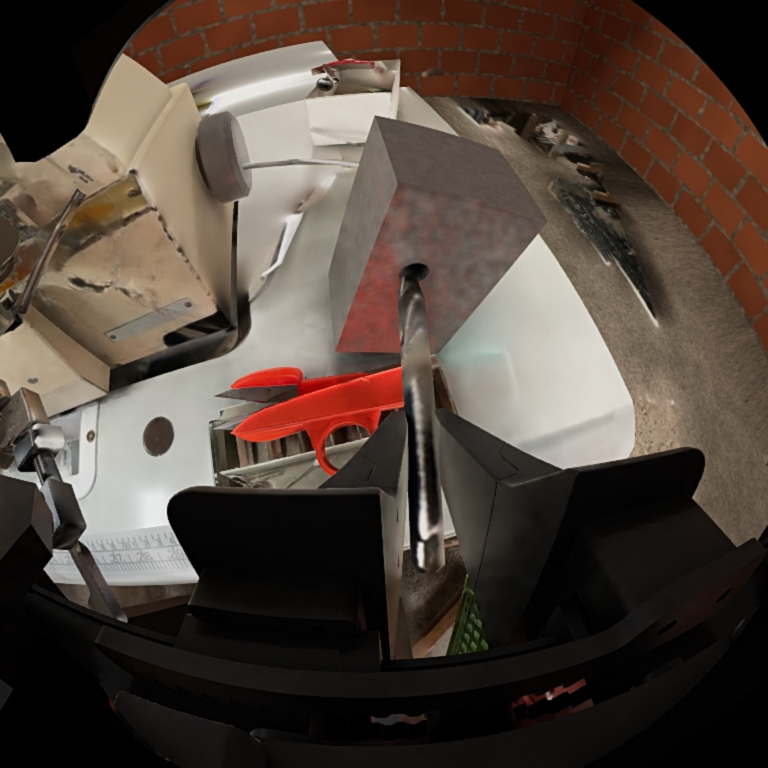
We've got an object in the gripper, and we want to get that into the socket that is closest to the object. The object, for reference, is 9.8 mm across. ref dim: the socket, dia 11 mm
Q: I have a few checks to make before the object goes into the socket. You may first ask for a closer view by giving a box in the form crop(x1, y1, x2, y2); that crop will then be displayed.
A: crop(340, 260, 470, 390)
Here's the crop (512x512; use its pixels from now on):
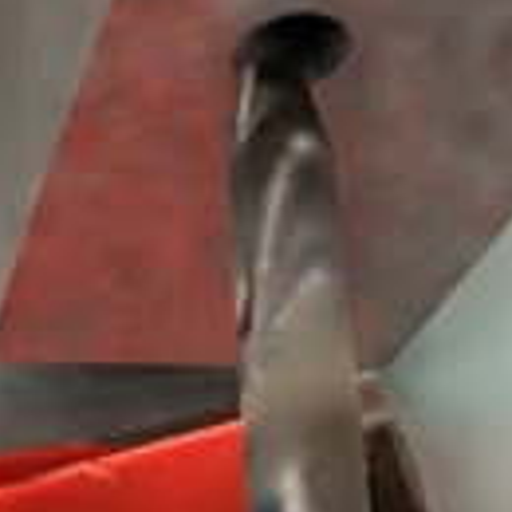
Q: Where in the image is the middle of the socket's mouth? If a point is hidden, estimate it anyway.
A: (295, 51)
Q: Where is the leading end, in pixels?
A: (272, 75)
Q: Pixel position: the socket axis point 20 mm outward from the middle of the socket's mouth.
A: (338, 218)
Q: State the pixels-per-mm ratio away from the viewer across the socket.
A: 6.6
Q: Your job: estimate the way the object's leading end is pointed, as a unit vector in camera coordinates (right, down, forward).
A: [-0.03, -0.93, 0.36]
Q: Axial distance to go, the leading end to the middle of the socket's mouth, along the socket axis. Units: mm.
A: 2.3 mm
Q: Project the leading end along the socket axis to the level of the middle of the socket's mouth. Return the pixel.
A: (268, 57)
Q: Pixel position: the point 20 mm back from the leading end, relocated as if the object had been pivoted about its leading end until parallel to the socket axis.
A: (313, 246)
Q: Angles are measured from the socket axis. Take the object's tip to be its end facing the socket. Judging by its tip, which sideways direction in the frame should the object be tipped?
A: Left
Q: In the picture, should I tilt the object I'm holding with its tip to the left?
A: Yes
